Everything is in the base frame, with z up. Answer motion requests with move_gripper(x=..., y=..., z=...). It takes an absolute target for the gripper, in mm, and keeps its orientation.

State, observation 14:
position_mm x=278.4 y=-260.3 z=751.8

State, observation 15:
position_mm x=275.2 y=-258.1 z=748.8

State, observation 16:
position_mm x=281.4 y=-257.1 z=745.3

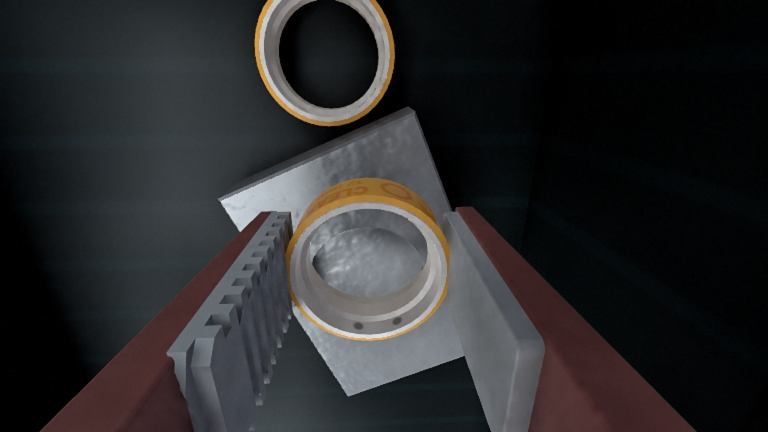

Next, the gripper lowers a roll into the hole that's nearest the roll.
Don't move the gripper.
move_gripper(x=281.4, y=-257.1, z=745.3)
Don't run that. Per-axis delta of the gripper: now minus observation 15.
x=6.2 y=1.0 z=-3.5
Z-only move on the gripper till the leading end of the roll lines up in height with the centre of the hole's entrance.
move_gripper(x=281.4, y=-257.1, z=729.3)
